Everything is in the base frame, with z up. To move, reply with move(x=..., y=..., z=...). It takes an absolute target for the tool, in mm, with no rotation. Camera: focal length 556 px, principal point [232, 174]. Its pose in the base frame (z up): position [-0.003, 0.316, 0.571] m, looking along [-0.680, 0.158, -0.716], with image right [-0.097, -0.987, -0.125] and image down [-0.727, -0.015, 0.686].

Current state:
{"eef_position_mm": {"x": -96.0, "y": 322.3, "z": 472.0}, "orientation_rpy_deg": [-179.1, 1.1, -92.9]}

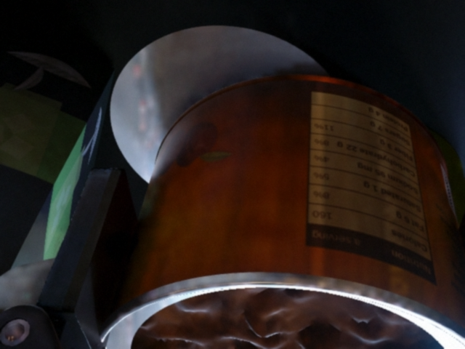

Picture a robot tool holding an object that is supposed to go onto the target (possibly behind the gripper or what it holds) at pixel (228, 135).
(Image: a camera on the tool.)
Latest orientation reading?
[-179.1, 1.1, -92.9]

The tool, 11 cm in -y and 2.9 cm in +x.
move(x=-67.0, y=212.3, z=472.0)

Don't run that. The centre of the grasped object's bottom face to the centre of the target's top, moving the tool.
move(x=-82.0, y=342.6, z=461.8)
